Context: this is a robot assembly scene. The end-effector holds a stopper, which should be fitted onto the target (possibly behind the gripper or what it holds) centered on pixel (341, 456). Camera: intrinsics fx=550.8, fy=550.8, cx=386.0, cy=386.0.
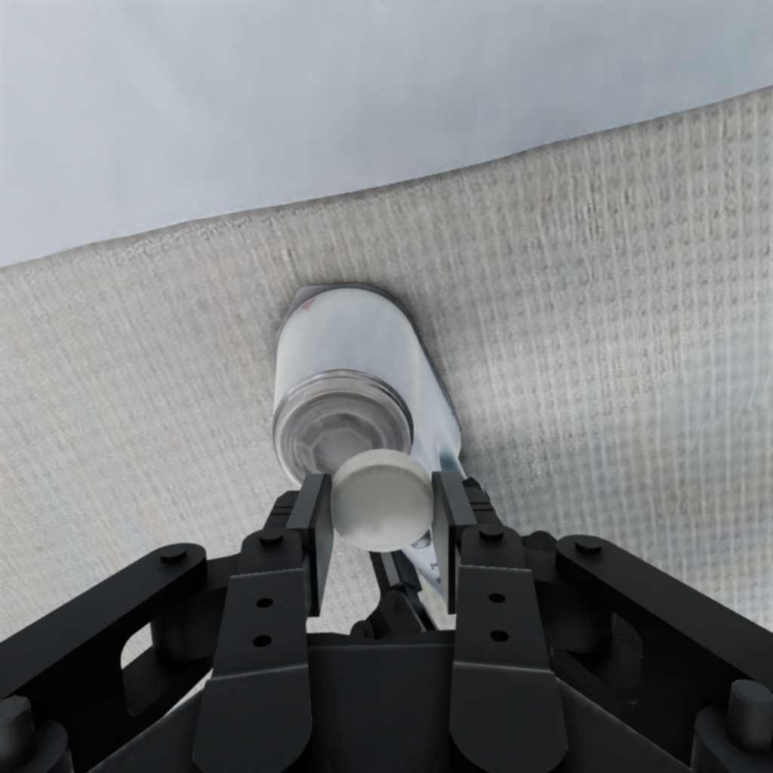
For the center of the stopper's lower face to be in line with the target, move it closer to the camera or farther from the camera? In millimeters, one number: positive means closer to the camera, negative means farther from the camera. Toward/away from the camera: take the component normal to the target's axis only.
-12.7
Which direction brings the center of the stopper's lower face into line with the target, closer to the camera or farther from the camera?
farther
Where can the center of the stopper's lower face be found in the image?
(381, 493)
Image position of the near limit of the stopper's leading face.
(384, 449)
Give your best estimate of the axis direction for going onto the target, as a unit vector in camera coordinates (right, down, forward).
[-0.03, -0.41, 0.91]
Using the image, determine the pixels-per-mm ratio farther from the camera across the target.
2.3
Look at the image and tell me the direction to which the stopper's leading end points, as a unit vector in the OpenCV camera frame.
[-0.02, -0.40, 0.92]
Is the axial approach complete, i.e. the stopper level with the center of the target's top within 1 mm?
no
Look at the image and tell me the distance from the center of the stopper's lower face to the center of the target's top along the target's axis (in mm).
41.1
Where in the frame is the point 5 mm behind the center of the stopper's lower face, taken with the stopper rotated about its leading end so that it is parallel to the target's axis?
(382, 503)
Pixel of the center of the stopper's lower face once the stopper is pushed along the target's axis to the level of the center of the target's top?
(379, 427)
